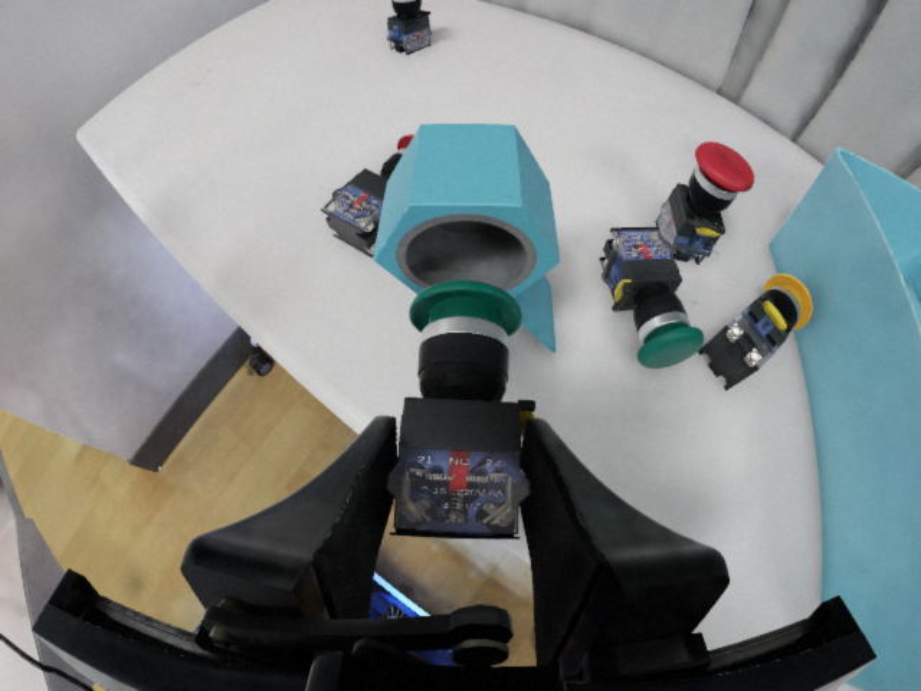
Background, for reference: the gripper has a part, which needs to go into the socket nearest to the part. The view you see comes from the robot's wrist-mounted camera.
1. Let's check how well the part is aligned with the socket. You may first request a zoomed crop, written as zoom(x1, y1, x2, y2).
zoom(140, 120, 660, 640)
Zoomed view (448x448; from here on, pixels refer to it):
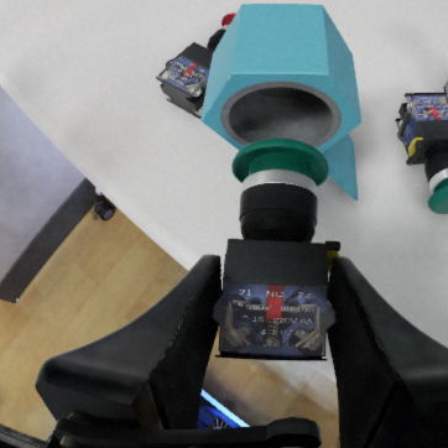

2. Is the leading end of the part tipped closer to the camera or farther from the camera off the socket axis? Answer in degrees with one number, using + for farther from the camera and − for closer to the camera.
1

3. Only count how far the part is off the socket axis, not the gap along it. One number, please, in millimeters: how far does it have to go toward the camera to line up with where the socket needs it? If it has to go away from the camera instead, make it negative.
+3 mm

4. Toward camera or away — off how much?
3 mm away from the camera.

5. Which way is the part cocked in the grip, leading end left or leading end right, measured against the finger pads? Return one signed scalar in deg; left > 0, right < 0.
-1

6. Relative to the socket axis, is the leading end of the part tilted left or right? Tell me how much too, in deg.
Right, 1°
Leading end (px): (280, 159)
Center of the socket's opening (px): (280, 121)
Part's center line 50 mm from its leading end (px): (274, 284)
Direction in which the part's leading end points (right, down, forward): [0.05, -0.90, 0.43]
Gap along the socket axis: 16 mm
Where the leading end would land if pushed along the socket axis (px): (281, 126)
